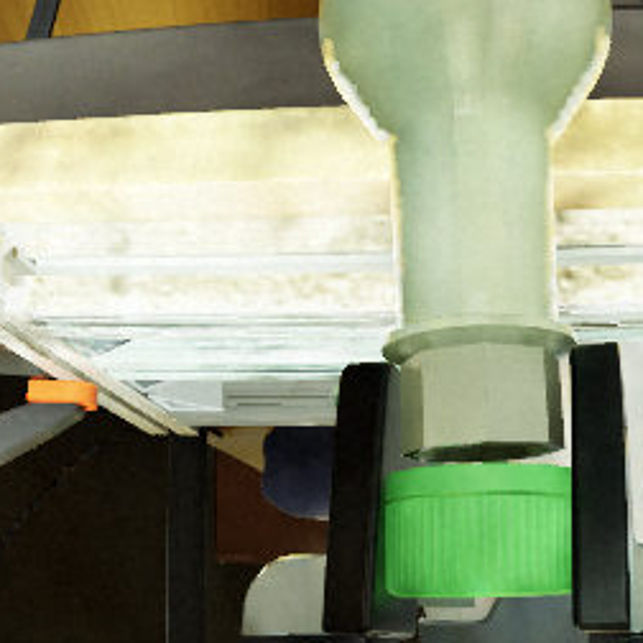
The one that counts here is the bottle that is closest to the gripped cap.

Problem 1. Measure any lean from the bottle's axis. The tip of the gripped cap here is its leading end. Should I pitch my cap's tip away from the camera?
No.

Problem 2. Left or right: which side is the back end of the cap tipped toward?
Left
